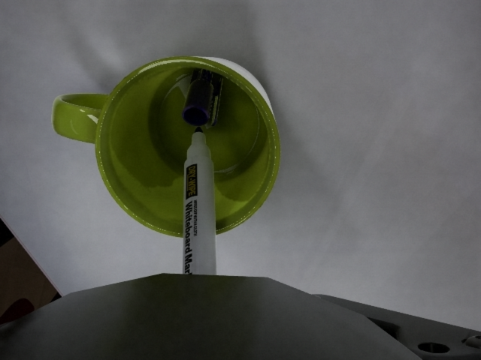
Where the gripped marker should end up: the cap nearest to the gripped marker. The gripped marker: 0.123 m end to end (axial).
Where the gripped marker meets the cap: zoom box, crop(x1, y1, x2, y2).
crop(150, 80, 250, 180)
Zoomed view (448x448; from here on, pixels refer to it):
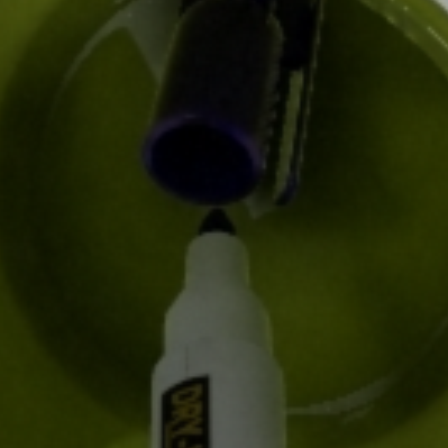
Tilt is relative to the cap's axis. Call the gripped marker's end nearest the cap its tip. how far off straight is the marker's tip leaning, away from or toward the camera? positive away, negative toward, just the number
+4°
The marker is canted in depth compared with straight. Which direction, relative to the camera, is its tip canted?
Away from the camera
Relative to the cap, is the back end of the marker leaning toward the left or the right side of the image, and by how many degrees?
Toward the right side, 9 degrees
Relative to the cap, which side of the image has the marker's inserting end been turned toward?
Left
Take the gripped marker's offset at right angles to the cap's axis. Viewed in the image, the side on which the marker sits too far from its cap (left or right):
Right
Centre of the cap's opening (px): (202, 163)
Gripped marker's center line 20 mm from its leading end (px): (217, 328)
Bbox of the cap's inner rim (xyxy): [150, 124, 253, 200]
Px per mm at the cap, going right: 8.0
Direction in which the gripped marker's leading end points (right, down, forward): [-0.07, -0.77, 0.64]
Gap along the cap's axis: 7.9 mm
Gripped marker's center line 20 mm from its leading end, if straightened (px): (190, 331)
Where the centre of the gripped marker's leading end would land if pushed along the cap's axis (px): (226, 166)
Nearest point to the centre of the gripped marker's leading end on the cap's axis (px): (191, 208)
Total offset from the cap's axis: 3.1 mm
